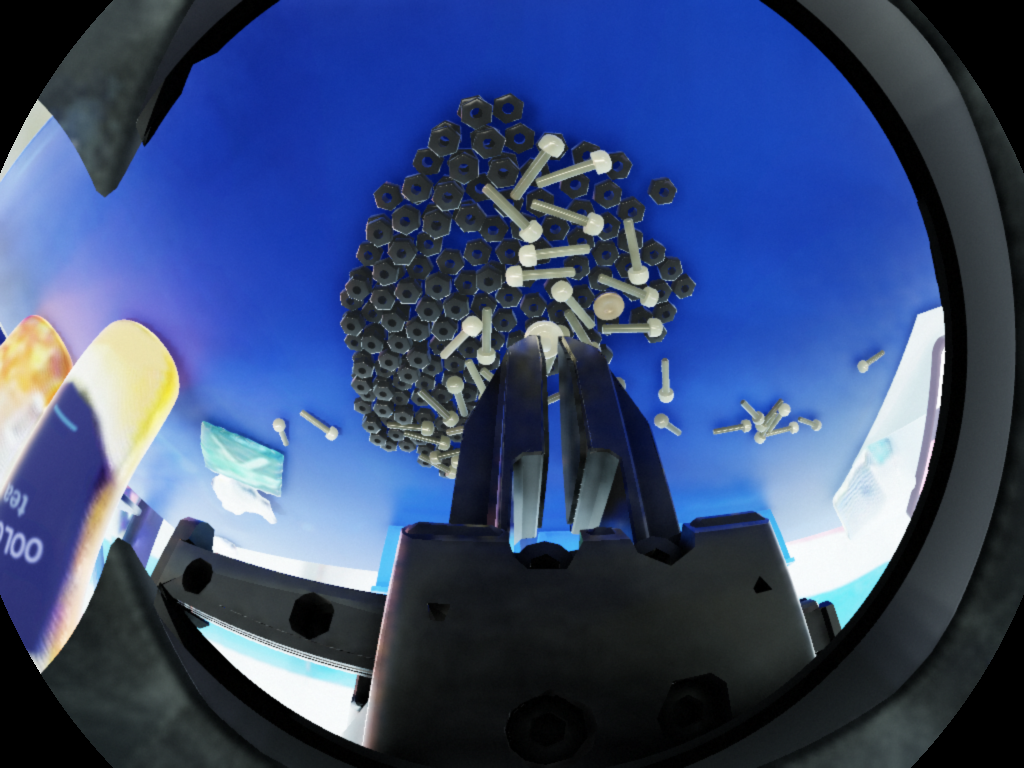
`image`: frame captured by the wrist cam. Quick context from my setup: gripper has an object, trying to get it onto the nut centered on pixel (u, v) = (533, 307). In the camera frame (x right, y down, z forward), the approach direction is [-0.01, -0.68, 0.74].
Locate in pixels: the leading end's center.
(543, 339)

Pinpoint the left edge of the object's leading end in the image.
(524, 341)

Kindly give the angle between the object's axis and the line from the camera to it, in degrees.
23.4°

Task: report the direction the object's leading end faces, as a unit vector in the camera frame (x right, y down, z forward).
[0.01, -0.50, 0.87]

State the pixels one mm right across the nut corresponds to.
3.2

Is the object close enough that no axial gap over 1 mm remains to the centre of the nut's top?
No

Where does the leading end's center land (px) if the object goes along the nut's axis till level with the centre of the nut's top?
(540, 315)

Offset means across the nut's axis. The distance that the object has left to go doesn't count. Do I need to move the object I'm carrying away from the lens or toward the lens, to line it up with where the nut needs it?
I need to move it toward the lens.

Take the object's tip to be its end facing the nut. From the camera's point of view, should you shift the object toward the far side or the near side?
The near side

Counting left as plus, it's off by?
-2 mm

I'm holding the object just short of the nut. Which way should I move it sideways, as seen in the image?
Left.

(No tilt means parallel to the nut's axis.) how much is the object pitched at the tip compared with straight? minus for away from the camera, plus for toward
-12.8°

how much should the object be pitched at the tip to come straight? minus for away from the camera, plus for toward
+12.8°
